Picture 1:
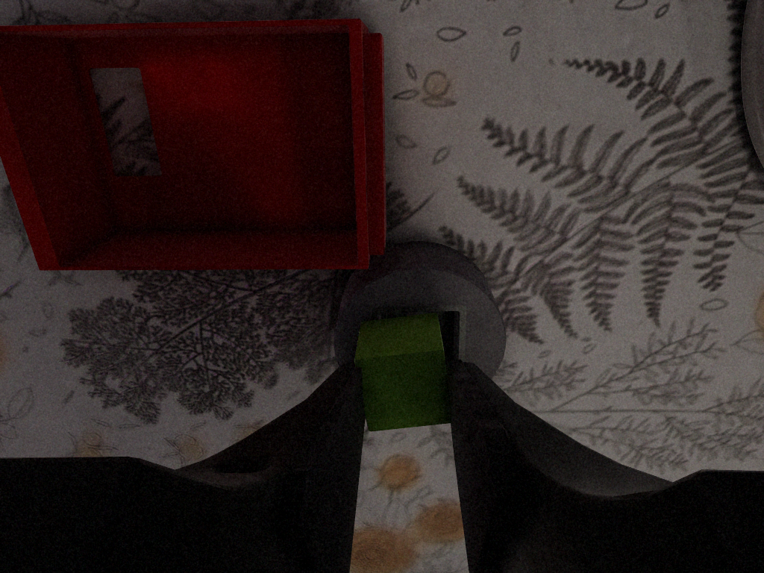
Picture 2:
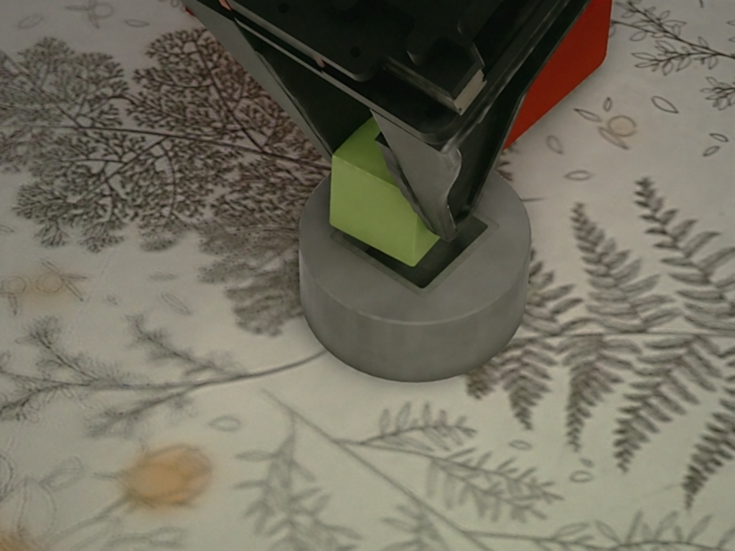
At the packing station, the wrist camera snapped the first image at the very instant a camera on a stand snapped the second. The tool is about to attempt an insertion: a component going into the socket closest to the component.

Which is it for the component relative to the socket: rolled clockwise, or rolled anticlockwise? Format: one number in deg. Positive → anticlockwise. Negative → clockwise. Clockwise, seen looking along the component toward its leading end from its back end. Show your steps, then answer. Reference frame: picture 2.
Across its leading end, its midline runs from (356, 195) to (441, 238)
Matched to the socket, that would run from (359, 192) to (437, 241)
So it's rolled about 6° anticlockwise
=> 6

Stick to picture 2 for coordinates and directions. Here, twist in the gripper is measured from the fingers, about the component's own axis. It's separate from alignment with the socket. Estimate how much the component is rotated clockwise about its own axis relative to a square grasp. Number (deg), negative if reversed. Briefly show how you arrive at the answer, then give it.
Across its leading end, its midline runs from (356, 195) to (441, 238)
Square in the fingers, that would run from (360, 191) to (437, 242)
So it's rolled about 7° anticlockwise
=> -7

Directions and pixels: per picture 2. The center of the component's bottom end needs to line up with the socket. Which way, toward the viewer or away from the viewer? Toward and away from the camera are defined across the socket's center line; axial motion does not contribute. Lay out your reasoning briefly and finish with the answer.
Picture 2: leading end at (398, 216), socket at (415, 231)
Picture 1: leading end at (403, 349), socket at (419, 346)
Let g be the gap along the axis, d the offset away from picture 2's camera, and s the offset to the right in picture 2
s ≈ -4.2 mm
In picture 2 it looks 3.5 mm out along the axis: 0.64 g + 0.77 d = 3.5
In picture 1 it looks 0.6 mm out along the axis: 0.53 g - 0.69 d - 0.48 s = 0.6
Solving: g = 1.6 mm, d = 3.2 mm
=> toward

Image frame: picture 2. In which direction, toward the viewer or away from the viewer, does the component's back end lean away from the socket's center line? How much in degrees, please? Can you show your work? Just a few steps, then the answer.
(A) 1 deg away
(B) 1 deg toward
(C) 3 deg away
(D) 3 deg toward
If it were straight, the component would be seen about 40° from end-on
It's seen about 43° from end-on
Its back end leans 43 - 40 = 3° away from the viewer, so its leading end points toward the viewer
=> C

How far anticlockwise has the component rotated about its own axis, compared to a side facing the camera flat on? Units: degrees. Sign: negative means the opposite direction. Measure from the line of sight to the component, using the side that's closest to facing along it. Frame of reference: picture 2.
-30

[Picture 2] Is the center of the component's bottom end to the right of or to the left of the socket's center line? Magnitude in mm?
left, 4.2 mm

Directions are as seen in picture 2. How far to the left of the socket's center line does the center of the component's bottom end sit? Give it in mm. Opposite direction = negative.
4.2

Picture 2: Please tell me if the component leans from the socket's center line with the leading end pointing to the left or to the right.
left

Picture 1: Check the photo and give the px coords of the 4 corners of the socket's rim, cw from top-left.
(378, 313), (459, 310), (458, 378), (382, 379)

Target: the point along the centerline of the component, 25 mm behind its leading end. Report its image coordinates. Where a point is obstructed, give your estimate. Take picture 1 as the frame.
(404, 392)

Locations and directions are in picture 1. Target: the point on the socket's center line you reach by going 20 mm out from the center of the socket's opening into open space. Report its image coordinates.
(422, 382)

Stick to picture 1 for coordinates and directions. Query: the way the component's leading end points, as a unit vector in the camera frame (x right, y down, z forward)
[0.03, -0.37, 0.93]

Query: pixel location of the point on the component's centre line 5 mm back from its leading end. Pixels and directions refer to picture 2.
(399, 202)

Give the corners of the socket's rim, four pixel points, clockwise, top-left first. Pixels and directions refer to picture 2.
(340, 236), (407, 174), (489, 226), (422, 290)

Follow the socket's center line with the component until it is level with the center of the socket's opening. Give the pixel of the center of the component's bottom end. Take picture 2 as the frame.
(398, 220)

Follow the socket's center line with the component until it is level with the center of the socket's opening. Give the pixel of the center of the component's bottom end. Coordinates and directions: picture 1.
(403, 347)
